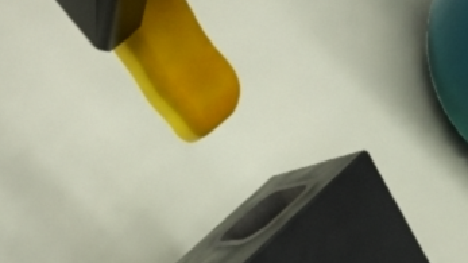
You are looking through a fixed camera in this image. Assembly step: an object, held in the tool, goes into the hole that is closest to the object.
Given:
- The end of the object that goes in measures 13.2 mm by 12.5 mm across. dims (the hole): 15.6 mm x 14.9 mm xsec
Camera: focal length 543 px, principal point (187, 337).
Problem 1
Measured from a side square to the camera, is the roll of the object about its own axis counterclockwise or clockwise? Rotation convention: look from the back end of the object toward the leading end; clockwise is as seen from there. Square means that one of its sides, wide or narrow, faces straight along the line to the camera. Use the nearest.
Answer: Counterclockwise

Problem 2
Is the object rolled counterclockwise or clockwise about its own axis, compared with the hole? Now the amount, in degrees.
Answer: 9° clockwise

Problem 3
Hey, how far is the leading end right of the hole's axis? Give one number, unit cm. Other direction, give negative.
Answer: +0.1

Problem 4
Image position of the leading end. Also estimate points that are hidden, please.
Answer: (215, 129)

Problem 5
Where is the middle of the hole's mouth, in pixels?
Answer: (261, 213)

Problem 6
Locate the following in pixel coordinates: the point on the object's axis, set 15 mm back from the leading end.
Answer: (166, 49)

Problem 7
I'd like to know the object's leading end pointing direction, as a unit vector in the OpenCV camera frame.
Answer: [0.56, 0.74, 0.38]

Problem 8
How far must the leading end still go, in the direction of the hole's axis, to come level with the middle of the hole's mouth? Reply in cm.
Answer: 1.7 cm

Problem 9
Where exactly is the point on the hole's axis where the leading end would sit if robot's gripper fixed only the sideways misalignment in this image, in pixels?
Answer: (209, 135)

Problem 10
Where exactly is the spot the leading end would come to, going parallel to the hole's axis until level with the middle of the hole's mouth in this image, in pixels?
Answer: (267, 207)
